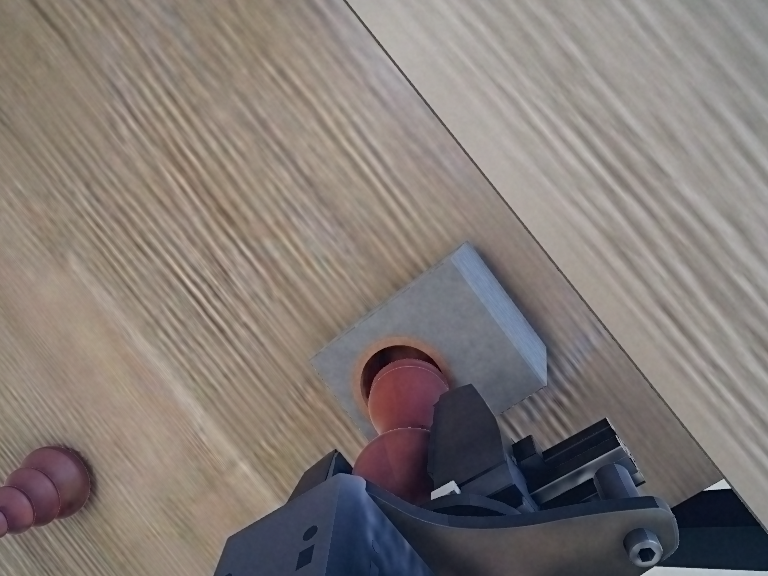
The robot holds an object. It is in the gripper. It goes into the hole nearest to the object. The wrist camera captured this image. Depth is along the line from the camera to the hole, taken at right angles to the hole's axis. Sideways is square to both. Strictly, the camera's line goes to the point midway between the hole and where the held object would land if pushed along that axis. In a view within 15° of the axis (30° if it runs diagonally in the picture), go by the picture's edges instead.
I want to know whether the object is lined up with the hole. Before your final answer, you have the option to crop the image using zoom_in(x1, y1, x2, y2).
zoom_in(240, 280, 520, 560)
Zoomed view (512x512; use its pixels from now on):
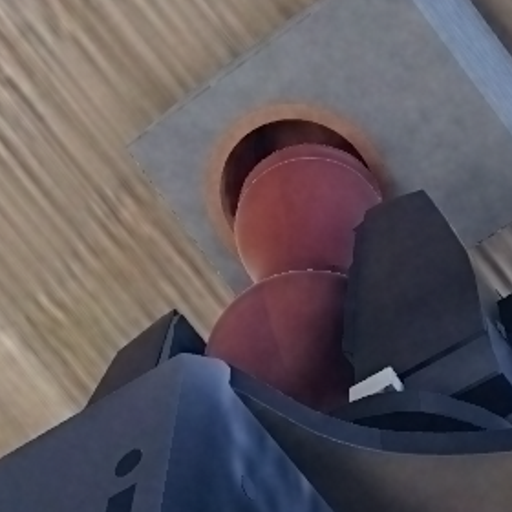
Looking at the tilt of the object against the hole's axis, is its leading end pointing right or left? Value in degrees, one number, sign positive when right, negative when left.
-14
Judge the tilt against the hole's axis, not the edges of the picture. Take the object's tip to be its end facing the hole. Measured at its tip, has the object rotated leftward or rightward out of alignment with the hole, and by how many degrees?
Leftward, 14°
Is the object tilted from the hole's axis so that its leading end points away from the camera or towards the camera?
towards
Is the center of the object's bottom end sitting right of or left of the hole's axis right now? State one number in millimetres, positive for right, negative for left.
3.0
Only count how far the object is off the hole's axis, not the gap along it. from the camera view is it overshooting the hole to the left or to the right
to the right
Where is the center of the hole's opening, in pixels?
x=296, y=196
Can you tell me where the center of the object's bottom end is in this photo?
x=310, y=207
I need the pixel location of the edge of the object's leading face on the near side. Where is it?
x=345, y=149
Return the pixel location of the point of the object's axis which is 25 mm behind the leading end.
x=311, y=285
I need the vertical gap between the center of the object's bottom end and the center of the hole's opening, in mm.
4.4
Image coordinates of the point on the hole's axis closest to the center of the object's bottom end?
x=291, y=204
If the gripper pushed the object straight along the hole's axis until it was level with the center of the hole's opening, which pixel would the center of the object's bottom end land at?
x=315, y=198
